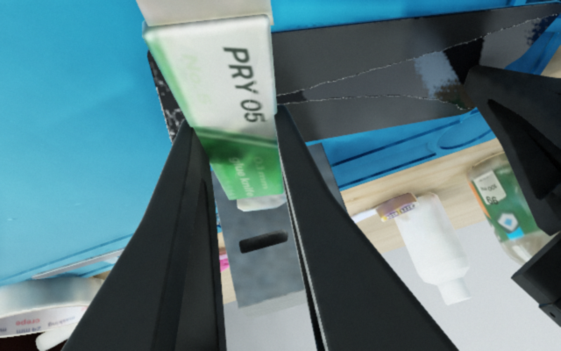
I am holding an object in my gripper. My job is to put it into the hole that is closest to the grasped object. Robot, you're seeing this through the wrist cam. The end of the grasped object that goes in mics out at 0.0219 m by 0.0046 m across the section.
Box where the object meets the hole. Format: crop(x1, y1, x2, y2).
crop(150, 90, 360, 300)
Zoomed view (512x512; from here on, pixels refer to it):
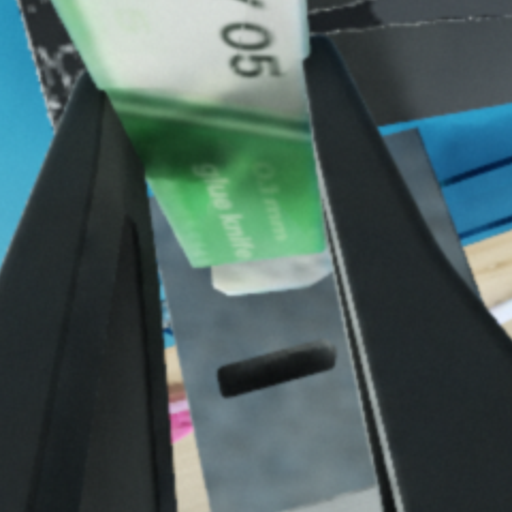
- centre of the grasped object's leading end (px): (272, 290)
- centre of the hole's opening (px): (278, 367)
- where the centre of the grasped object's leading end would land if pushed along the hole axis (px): (282, 333)

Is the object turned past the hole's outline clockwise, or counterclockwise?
clockwise

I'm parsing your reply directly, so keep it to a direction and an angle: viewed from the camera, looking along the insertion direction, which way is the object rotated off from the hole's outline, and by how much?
clockwise 7°

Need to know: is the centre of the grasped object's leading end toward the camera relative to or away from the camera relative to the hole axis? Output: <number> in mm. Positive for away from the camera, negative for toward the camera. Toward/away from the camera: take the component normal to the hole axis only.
+6

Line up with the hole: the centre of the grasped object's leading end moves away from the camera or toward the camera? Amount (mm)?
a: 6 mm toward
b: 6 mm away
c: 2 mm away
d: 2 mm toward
a

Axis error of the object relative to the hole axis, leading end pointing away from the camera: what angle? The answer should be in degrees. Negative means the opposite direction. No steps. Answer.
0

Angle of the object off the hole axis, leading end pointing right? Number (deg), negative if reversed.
0
